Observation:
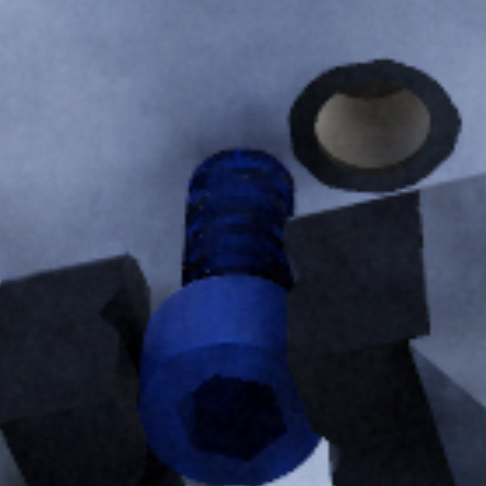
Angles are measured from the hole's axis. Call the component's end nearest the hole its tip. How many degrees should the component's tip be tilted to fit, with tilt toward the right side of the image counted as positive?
-2°
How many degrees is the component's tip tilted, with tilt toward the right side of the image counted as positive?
2°
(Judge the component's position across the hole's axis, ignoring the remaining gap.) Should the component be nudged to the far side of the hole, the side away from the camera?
No
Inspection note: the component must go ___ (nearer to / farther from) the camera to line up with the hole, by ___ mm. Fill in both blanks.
Nearer to, 3.3 mm
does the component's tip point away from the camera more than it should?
yes
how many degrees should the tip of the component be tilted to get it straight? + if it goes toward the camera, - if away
+4°
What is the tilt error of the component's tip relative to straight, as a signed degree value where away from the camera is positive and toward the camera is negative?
+4°
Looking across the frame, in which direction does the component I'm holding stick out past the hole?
To the left.
